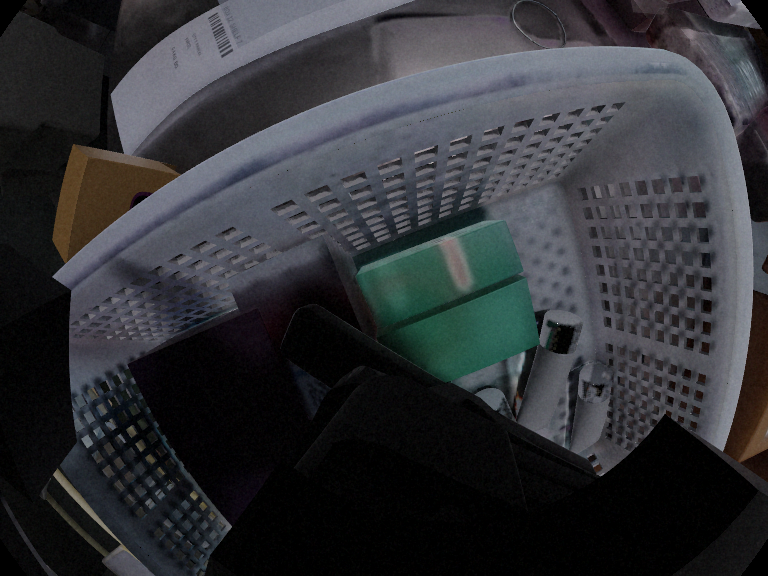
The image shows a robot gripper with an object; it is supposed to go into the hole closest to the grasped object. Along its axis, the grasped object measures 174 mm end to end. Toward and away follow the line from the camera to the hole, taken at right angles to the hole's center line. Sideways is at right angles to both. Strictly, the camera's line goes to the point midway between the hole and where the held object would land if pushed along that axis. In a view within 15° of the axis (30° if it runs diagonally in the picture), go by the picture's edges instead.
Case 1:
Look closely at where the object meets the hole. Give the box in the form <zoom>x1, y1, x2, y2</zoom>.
<zoom>70, 90, 460, 480</zoom>
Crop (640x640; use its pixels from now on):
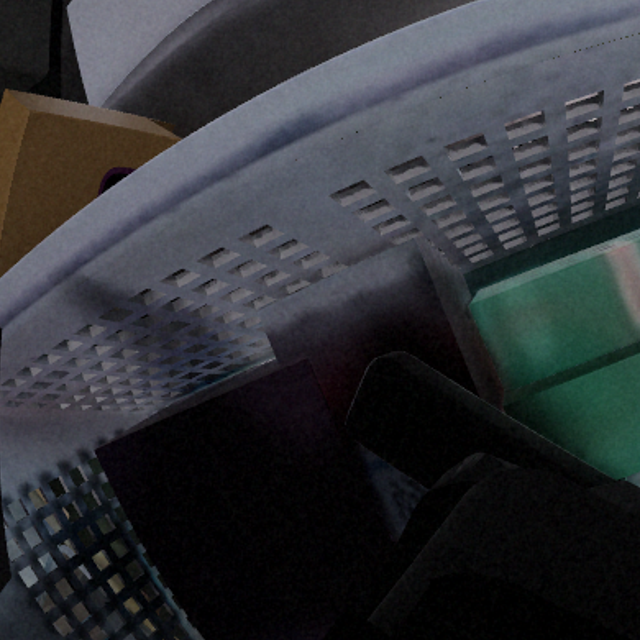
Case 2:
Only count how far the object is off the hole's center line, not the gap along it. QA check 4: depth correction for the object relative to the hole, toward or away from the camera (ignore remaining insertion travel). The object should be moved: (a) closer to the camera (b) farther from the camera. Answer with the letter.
b
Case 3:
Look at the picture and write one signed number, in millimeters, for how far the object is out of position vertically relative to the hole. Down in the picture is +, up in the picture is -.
-2 mm
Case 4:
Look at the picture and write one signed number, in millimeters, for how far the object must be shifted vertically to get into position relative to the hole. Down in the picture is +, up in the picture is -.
+2 mm
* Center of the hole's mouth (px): [118, 207]
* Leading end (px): [365, 387]
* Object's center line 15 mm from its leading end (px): [416, 421]
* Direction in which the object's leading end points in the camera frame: [-0.86, -0.49, 0.16]
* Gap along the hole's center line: 119 mm
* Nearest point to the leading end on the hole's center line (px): [365, 395]
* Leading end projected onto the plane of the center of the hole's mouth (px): [115, 198]
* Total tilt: 0.4°
